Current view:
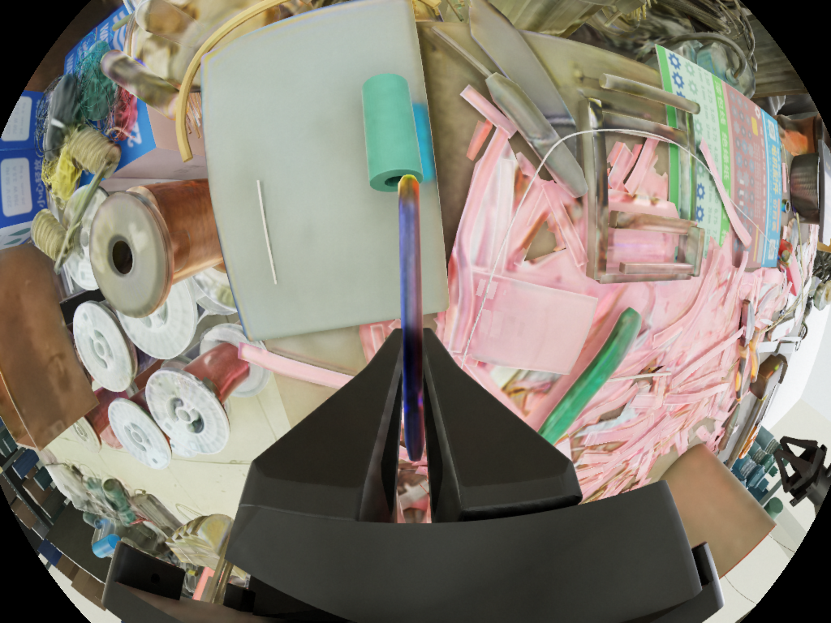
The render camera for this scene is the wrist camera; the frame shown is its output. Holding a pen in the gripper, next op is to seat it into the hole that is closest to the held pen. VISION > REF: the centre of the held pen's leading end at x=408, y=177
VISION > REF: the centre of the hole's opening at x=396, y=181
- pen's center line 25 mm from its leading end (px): x=409, y=236
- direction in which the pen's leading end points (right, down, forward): [-0.02, -1.00, 0.00]
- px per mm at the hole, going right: 2.4
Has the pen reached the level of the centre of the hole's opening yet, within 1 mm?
yes
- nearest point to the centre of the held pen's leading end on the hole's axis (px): x=396, y=183
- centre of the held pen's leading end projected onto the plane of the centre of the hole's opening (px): x=408, y=175
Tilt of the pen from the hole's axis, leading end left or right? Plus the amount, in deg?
6 degrees right
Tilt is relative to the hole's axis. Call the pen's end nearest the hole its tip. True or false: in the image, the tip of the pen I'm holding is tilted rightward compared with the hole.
True
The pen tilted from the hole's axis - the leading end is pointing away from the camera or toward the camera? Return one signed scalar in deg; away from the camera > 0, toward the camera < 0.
-1
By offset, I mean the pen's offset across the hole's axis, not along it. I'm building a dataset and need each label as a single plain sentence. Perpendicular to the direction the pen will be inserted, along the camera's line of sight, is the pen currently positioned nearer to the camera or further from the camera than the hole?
It is positioned nearer to the camera.
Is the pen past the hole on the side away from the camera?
No
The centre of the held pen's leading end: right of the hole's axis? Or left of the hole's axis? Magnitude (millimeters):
5.0 mm right
